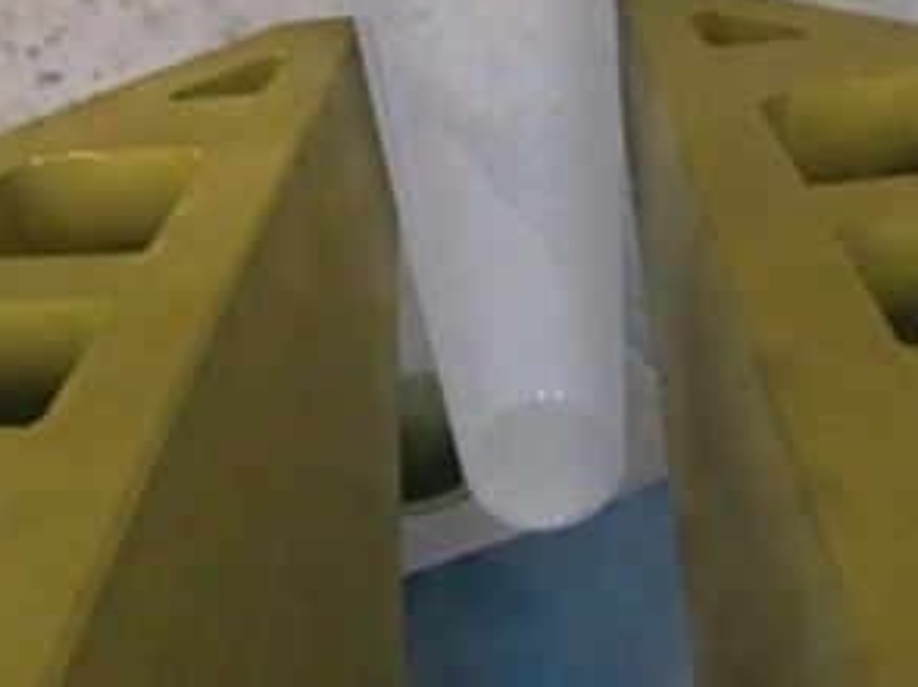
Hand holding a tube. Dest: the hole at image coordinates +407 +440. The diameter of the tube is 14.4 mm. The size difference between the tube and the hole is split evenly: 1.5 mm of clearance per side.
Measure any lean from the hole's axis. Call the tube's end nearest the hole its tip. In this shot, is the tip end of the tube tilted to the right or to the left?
It's tilted to the right.
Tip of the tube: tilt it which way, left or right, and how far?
2° to the left
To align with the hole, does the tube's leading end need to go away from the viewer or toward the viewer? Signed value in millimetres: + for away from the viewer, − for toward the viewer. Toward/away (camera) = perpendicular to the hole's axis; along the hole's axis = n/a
+10.7
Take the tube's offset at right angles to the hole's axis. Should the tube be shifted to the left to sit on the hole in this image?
Yes
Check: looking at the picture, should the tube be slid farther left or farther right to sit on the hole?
Farther left
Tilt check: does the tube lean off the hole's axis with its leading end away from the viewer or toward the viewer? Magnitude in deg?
Away, 15°
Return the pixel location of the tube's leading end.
(544, 460)
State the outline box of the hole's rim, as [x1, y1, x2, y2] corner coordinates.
[321, 384, 494, 503]
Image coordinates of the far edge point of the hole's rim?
(402, 385)
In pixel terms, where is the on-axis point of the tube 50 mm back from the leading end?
(485, 20)
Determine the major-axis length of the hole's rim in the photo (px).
174 px
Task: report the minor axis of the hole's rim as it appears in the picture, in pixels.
117 px
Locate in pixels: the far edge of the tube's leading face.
(529, 395)
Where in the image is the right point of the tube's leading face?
(623, 444)
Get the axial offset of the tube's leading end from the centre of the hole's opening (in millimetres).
5.0 mm
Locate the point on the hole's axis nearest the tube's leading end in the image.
(399, 404)
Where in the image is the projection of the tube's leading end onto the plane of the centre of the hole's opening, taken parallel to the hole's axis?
(548, 497)
